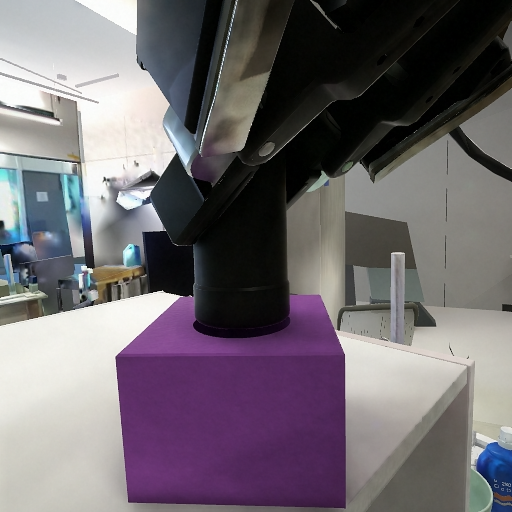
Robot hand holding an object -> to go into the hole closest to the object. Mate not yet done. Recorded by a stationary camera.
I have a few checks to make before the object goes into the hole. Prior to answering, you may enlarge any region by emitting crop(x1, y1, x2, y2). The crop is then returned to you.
crop(160, 110, 420, 370)
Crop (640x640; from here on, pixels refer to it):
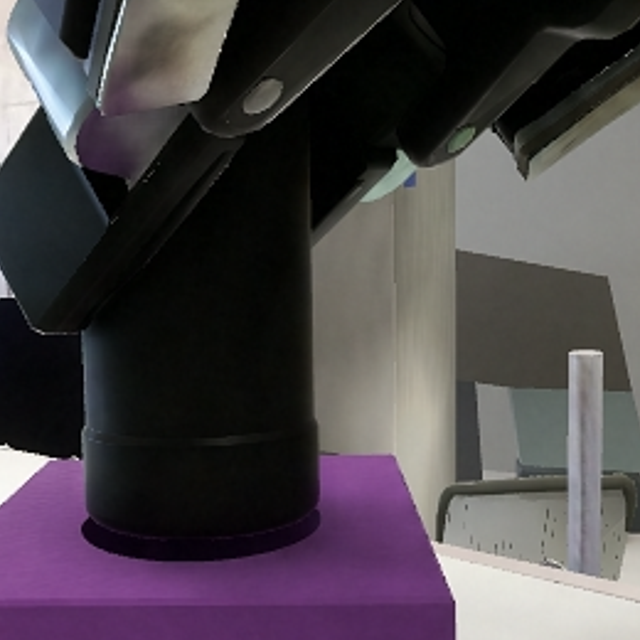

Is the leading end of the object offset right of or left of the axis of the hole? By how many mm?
0.2 mm right

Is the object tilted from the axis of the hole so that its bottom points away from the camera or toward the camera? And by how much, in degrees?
3° toward

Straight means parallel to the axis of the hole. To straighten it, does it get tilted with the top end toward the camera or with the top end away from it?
Top toward
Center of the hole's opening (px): [201, 519]
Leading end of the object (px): [203, 512]
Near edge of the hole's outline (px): [203, 561]
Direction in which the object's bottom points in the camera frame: [0.03, 1.00, 0.08]
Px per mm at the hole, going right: 7.3
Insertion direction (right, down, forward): [0.04, 0.99, 0.14]
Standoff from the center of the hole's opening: 1.0 mm
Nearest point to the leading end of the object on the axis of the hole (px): [201, 512]
